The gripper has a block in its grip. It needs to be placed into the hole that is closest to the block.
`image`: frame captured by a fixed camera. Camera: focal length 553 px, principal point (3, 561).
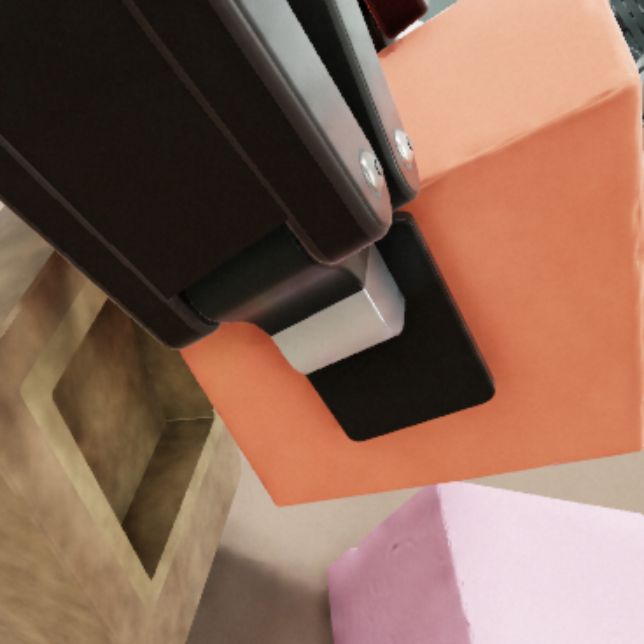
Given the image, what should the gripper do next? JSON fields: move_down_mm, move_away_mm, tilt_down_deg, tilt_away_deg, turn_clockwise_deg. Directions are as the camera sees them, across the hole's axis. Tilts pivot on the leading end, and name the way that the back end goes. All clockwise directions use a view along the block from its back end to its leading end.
{"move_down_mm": 14.1, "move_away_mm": -11.8, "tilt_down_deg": 12, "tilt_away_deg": 4, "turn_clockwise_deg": 1}
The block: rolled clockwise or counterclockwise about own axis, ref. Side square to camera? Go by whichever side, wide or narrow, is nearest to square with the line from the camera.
Counterclockwise
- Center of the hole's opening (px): (153, 409)
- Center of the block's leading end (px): (245, 336)
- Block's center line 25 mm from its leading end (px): (365, 290)
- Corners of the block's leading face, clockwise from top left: (217, 154), (305, 354), (272, 515), (150, 308)
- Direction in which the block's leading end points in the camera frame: [-0.68, 0.09, 0.72]
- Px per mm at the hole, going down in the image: 4.1
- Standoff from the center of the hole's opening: 19.0 mm
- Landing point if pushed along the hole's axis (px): (169, 349)
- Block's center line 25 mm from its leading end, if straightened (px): (369, 315)
